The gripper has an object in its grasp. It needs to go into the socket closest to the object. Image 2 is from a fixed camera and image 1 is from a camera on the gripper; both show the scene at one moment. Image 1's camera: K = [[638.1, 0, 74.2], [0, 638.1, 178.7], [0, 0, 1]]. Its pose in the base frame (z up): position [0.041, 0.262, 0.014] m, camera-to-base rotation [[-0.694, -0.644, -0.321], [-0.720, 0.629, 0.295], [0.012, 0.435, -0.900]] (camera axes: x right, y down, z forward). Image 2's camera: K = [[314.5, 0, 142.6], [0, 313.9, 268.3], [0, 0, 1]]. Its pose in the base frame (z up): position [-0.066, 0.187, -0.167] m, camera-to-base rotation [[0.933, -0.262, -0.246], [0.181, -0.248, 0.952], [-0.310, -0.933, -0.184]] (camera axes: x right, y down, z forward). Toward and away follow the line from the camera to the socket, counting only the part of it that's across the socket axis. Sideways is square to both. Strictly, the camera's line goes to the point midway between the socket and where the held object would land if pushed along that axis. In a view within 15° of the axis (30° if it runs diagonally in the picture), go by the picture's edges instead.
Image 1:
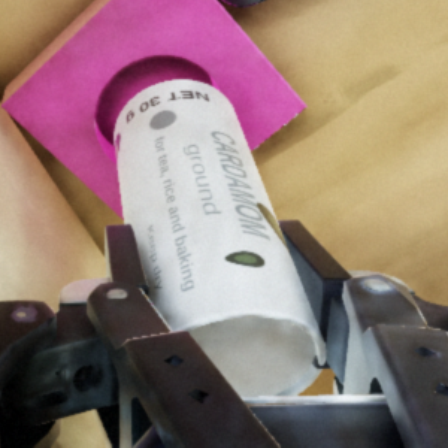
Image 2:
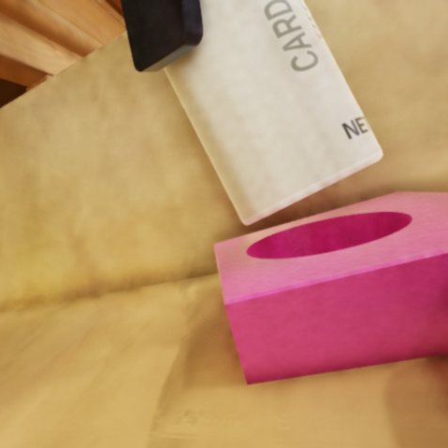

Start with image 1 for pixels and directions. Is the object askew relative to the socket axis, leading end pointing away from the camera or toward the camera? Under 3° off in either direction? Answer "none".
Toward

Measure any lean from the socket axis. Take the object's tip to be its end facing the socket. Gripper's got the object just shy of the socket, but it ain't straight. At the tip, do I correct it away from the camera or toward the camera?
Away

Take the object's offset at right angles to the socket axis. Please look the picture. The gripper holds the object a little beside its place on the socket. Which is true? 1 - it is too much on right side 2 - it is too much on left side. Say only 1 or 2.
1
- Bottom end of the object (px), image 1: (174,130)
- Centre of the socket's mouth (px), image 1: (159,118)
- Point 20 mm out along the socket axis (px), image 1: (167,140)
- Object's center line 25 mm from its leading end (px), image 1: (186,179)
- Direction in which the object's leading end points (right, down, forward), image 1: [-0.03, -0.64, 0.76]
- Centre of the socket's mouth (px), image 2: (319,234)
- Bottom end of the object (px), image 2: (307,195)
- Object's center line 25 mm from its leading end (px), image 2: (269,121)
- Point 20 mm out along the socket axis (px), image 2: (305,171)
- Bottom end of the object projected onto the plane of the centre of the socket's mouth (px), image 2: (316,237)
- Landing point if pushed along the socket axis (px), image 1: (168,116)
